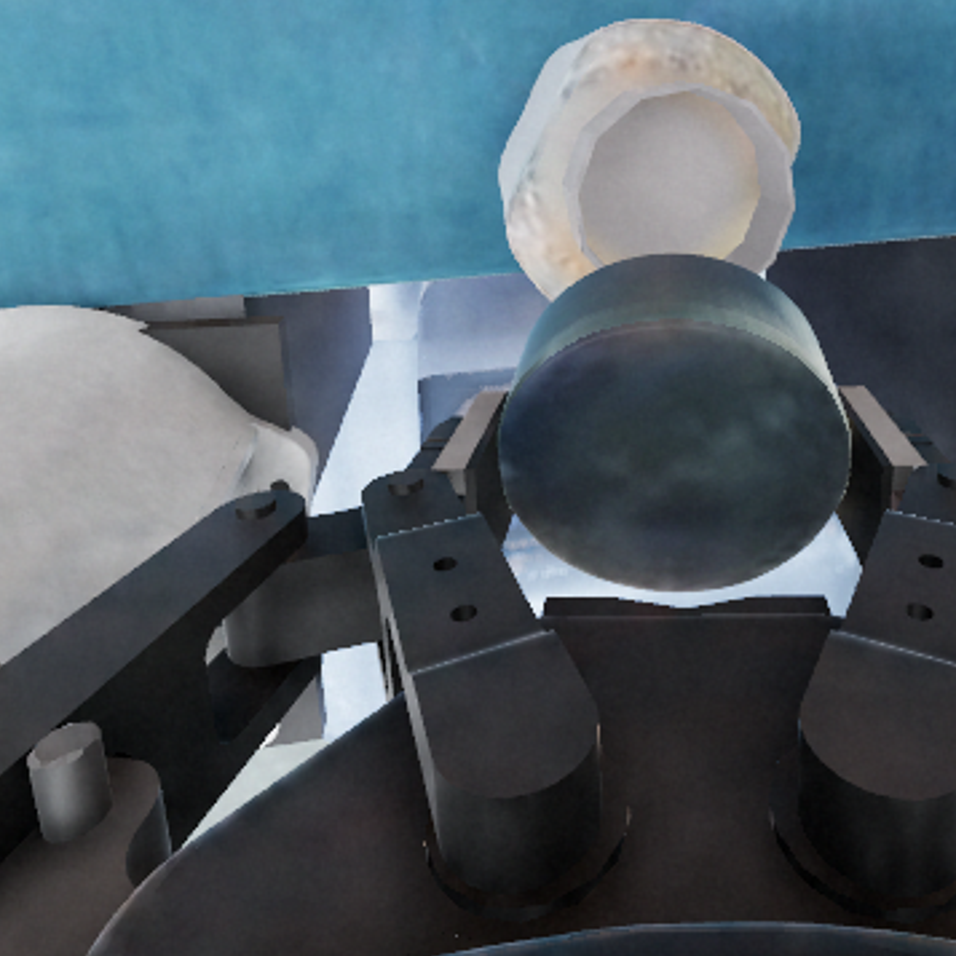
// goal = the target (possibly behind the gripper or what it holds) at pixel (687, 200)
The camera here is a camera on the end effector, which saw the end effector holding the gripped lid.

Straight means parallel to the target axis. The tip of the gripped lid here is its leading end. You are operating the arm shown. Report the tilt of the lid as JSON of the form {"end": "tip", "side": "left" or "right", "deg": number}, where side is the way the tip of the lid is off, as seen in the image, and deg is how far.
{"end": "tip", "side": "right", "deg": 12}
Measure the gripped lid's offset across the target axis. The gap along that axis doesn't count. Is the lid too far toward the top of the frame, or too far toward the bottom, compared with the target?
Too far toward the bottom
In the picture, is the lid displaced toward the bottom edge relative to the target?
Yes
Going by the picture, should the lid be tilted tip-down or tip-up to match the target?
tip-down
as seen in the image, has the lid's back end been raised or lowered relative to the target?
it's been lowered.
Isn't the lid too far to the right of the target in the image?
No
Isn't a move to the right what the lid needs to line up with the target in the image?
Yes
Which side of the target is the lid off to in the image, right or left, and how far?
Left, 12.7 mm
